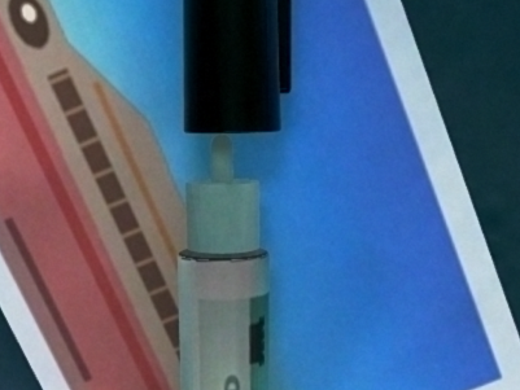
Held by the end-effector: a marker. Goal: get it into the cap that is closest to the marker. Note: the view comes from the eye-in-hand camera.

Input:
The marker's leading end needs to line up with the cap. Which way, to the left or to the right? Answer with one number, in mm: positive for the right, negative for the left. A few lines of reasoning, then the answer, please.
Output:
Leading end at [221, 134], cap at [232, 131]
Gap along the axis ≈ 0.3 mm
Pushed straight in, it lands at [221, 132]
Its miss has a component of 10.7 px to the left
Scale that way ≈ 5.98 px/mm
Offset = 10.7 / 5.98 = 1.8 mm
So: 1.8
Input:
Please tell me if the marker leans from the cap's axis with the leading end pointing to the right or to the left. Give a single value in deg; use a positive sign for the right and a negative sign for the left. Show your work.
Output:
Leading end at [221, 134]
30 mm back along its center line: [224, 308]
If it were straight, that would be at [225, 308]
The difference has a component of 0.9 px to the left
At about 5.68 px/mm, that's 0.9 / 5.68 = 0.2 mm
Its rear end leans asin(0.2 / 30) = 0° that way
So: 0
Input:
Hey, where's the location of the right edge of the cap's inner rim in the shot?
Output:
[274, 131]
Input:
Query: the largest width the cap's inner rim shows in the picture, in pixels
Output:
83 px
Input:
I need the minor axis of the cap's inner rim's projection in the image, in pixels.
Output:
3 px
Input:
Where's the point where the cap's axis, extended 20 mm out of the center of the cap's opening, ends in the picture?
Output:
[234, 250]
